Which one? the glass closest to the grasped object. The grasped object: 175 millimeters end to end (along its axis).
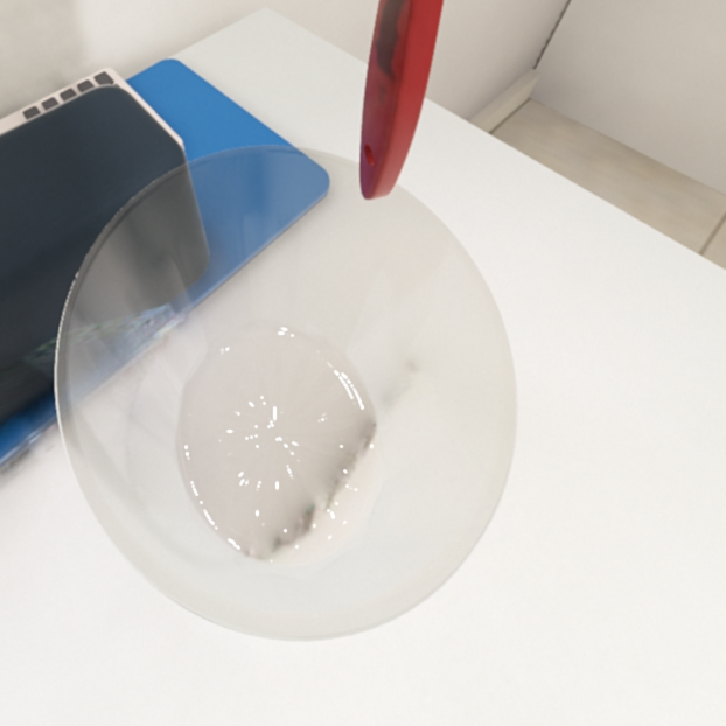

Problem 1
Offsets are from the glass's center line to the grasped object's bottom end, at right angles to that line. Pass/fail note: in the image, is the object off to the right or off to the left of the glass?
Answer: Off to the right
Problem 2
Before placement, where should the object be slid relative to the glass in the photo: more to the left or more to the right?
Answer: It should be slid more to the left.
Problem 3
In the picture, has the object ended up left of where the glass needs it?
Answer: No
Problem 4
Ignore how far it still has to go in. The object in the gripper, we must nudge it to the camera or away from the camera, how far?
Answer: To the camera, 29 mm.
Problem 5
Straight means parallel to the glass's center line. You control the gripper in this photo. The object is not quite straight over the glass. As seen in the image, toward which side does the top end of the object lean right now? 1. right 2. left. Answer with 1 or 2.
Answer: 2
